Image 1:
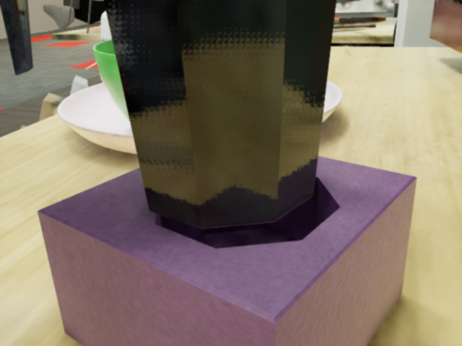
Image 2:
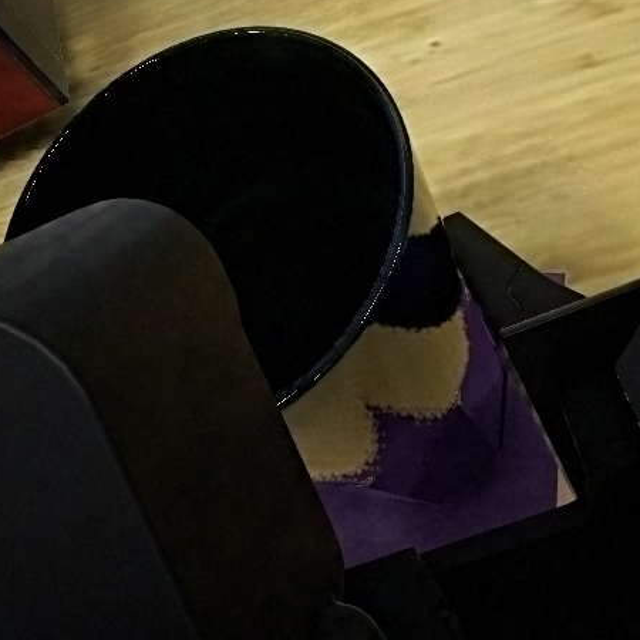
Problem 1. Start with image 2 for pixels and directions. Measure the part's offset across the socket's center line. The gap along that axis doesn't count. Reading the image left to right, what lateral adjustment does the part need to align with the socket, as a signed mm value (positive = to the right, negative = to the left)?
-2.4 mm

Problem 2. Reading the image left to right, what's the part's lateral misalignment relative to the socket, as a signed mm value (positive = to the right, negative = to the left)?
+2.4 mm

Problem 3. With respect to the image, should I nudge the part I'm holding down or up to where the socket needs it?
up

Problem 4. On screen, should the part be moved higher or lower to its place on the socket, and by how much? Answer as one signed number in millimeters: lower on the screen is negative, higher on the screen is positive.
+4.1 mm

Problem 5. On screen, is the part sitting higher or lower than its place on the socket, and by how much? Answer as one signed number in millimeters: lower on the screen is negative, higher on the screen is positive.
-4.1 mm

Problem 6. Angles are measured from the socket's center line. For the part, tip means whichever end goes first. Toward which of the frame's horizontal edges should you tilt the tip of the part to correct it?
Toward the bottom edge

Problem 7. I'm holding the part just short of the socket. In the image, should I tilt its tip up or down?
Down

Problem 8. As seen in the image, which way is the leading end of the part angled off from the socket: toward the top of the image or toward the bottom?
top

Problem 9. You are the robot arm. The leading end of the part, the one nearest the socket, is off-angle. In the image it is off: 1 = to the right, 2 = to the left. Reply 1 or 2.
1
